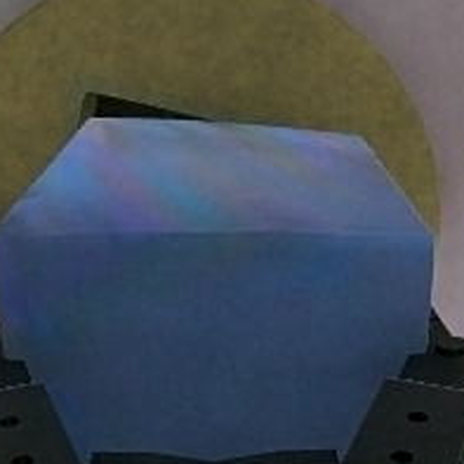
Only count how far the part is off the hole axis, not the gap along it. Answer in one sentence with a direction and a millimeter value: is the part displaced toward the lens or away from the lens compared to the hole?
It is displaced 5.2 mm toward the lens.
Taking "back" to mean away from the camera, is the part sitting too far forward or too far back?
too far forward
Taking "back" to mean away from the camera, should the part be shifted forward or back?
back
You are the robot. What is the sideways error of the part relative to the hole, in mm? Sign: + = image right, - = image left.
+13.3 mm
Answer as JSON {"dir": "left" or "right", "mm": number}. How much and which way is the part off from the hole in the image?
{"dir": "right", "mm": 13.3}
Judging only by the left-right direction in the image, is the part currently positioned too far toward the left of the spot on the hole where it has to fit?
No
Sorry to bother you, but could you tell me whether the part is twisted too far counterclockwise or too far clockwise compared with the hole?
Counterclockwise
